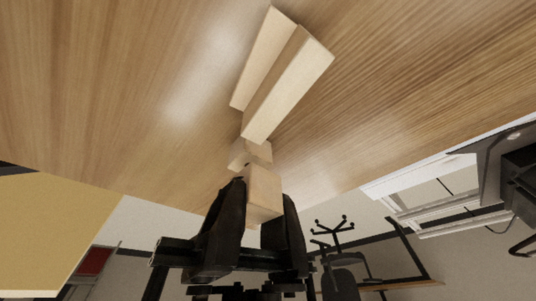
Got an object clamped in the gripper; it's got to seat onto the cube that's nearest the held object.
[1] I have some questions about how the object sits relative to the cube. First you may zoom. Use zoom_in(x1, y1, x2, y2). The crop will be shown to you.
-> zoom_in(200, 120, 320, 240)
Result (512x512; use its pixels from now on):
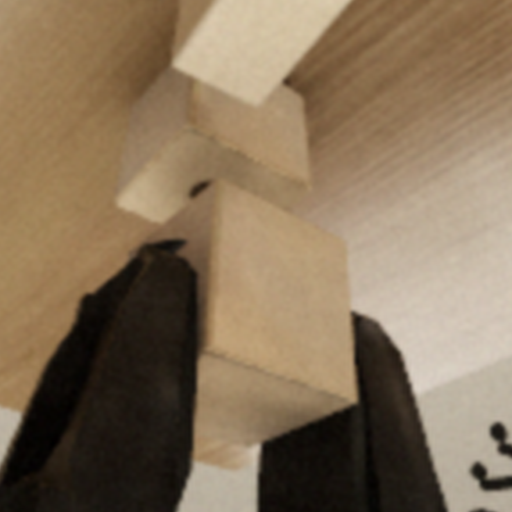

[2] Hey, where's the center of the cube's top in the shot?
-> (212, 198)

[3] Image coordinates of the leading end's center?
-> (238, 246)

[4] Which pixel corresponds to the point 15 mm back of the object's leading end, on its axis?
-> (235, 319)

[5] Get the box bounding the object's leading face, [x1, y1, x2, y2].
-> [125, 175, 352, 300]

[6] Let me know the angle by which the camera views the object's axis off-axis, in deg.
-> 58

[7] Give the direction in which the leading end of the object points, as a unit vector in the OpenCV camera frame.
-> [-0.02, -0.74, 0.67]

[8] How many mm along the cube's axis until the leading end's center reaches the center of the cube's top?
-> 13.9 mm

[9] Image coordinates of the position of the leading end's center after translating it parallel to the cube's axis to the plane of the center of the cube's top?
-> (239, 189)

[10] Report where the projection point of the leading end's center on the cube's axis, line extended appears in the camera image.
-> (209, 254)

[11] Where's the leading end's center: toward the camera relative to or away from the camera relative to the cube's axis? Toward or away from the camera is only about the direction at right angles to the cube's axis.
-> Toward

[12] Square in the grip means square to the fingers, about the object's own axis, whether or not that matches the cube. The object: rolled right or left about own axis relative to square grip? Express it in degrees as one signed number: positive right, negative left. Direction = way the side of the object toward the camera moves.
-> 2

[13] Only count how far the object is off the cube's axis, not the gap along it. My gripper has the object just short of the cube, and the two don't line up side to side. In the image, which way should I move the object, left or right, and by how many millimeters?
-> Left, 5.4 mm

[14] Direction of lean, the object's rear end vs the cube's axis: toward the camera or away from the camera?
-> Away
